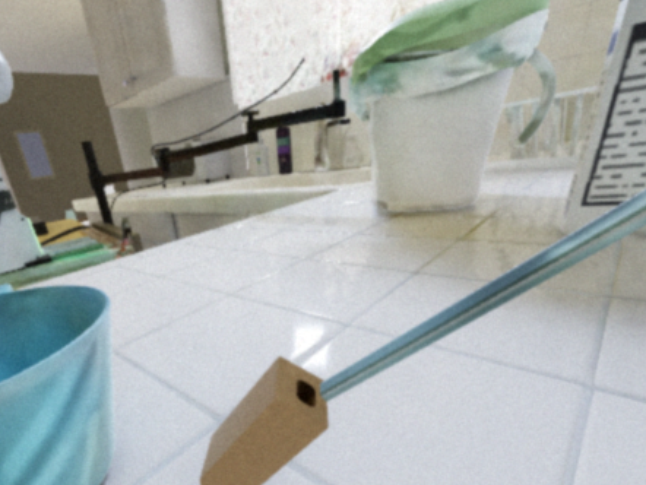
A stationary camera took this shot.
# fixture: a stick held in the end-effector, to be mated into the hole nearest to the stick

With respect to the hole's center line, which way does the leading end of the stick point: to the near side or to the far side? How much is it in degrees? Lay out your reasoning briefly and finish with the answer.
If it were straight, the stick would be seen about 57° from end-on
It's seen about 62° from end-on
Its tail end leans 62 - 57 = 5° to the far side, so its leading end points to the near side
So: Near side, 5 deg
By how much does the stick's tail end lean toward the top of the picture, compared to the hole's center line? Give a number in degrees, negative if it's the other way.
-12
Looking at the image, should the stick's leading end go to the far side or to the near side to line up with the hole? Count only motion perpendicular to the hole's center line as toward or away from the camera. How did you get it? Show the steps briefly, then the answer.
Leading end at [324, 392], hole at [306, 393]
Gap along the axis ≈ 4.5 mm
Pushed straight in, it lands at [312, 403]
Its miss has a component of 3.4 px to the near side
Scale that way ≈ 2.55 px/mm
Offset = 3.4 / 2.55 = 1.3 mm
So: Far side
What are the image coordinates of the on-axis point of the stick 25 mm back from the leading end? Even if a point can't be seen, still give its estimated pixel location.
[433, 329]
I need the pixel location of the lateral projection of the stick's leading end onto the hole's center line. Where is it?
[318, 381]
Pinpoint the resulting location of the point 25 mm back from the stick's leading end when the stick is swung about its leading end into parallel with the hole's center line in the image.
[410, 309]
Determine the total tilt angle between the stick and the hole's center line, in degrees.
12 deg
